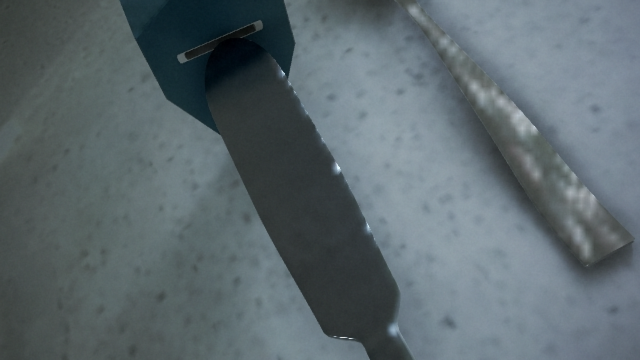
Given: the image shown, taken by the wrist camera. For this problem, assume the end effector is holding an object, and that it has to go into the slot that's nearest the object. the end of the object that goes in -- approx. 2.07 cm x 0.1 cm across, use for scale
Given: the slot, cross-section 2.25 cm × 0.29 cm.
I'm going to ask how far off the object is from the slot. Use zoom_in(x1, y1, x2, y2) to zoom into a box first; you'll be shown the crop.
zoom_in(110, 10, 390, 290)
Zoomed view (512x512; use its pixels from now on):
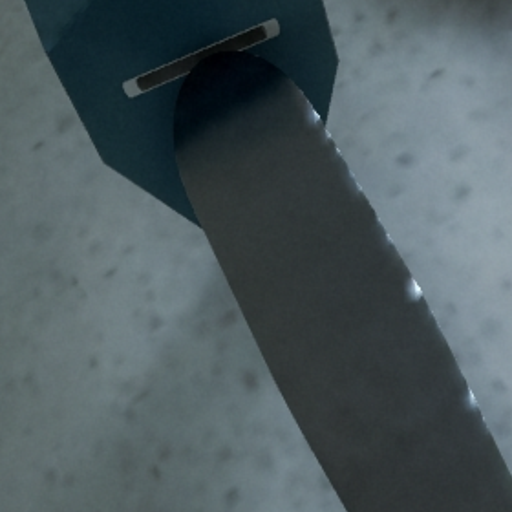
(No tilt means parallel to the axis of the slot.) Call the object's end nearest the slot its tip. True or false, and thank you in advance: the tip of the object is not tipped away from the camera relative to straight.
True
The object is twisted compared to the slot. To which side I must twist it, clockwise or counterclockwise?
Clockwise
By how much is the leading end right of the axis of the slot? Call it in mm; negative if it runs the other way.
-0.2
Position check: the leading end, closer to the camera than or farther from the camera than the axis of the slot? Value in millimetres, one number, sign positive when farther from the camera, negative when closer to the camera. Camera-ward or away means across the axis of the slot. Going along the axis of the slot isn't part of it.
-0.2
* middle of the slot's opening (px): (202, 58)
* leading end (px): (202, 61)
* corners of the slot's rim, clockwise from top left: (134, 79), (264, 23), (268, 37), (140, 92)
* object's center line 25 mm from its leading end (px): (257, 167)
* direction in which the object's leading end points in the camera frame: [-0.41, -0.74, 0.54]
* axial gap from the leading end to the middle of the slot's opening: 1.0 mm
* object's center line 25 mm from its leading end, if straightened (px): (254, 159)
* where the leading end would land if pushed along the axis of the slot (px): (200, 57)
